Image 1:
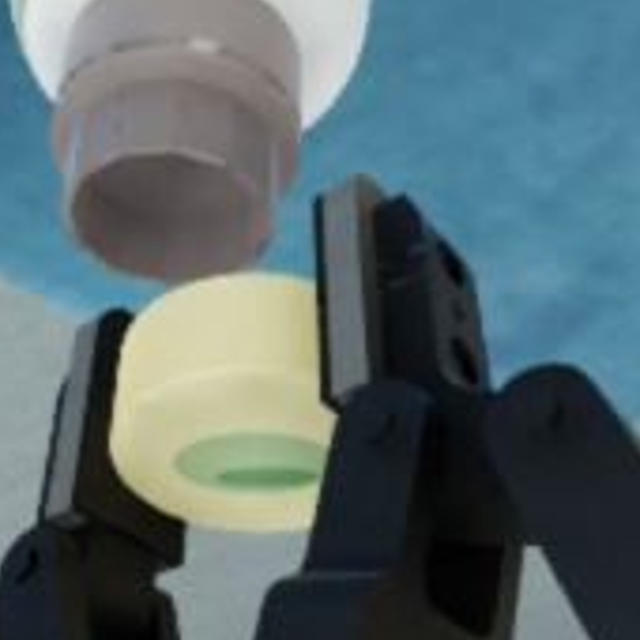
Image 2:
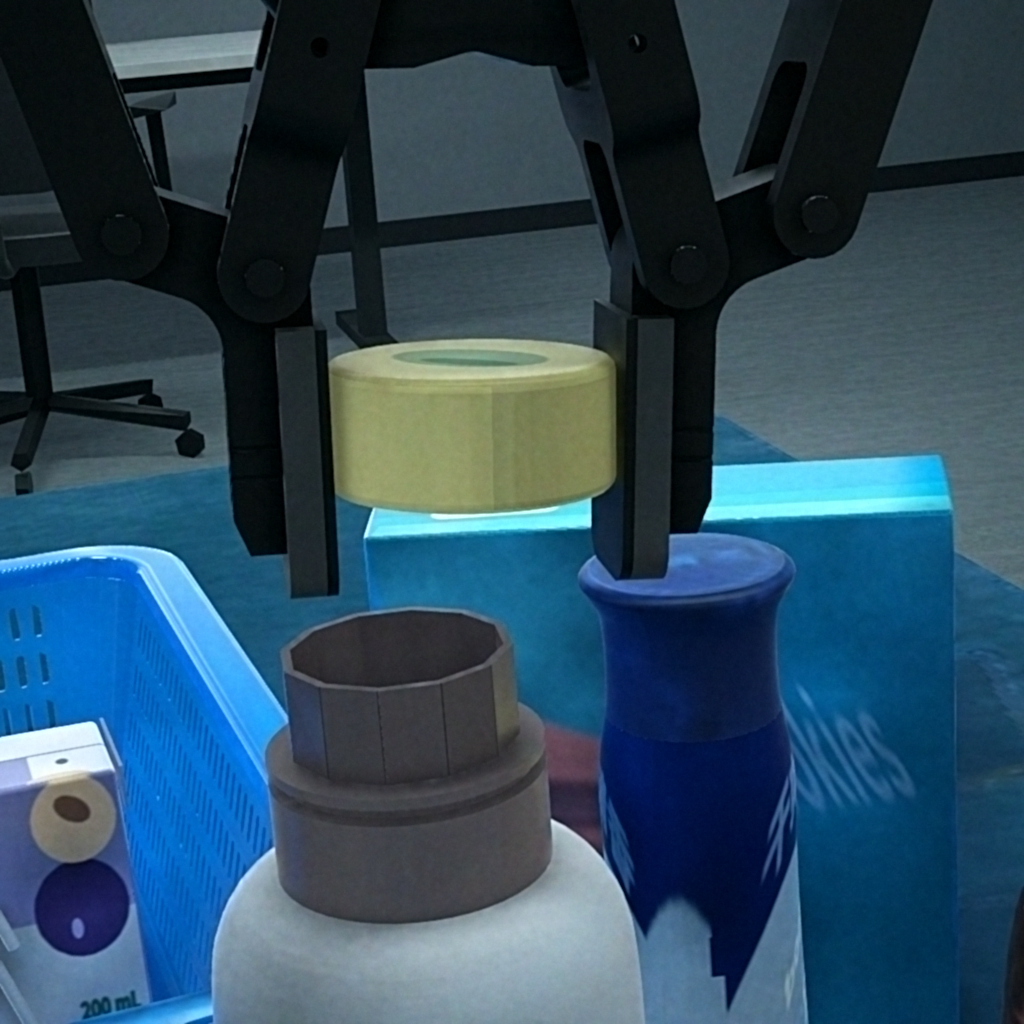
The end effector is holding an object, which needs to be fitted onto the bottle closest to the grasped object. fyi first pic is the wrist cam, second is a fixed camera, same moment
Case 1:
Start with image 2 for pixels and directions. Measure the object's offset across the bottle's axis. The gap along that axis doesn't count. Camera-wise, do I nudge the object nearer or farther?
farther

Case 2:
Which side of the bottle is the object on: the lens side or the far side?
the lens side

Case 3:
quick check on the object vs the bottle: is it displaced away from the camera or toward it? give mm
toward the camera, 8.1 mm

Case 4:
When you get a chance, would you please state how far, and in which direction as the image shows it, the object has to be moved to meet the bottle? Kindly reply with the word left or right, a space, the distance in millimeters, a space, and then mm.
left 12.9 mm

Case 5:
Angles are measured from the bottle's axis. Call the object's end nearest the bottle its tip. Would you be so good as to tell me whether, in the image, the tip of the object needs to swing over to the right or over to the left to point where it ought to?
It needs to swing 3° over to the right.

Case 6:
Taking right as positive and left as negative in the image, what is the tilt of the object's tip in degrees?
-3°

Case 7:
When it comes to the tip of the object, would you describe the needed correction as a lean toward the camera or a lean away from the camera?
Away
